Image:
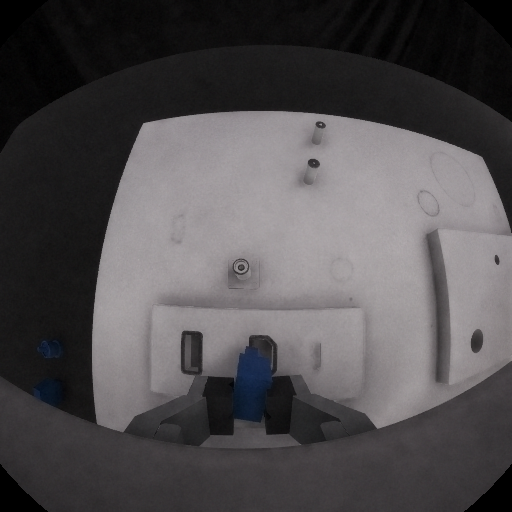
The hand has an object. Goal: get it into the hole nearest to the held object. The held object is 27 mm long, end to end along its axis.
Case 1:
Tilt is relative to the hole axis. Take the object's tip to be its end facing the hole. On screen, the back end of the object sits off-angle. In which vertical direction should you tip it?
Up
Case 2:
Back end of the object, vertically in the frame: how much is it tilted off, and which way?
20°, down
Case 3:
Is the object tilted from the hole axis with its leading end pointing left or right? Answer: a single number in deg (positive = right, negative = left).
1
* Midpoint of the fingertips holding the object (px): [248, 389]
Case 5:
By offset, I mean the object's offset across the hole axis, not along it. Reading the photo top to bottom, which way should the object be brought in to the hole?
Toward the top
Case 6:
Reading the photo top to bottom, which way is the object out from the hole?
Toward the bottom
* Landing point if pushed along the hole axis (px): [252, 359]
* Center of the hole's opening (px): [262, 357]
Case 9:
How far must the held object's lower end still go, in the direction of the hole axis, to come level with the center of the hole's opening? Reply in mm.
Unclear when looking along the axis: about 3 to 15 mm. A look from the side would help.
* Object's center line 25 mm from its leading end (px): [247, 397]
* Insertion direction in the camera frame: [0.02, 0.28, 0.96]
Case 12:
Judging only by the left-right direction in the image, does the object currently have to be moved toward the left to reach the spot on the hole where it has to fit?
No
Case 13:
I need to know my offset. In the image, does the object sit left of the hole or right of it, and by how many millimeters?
Left of it, 5 mm
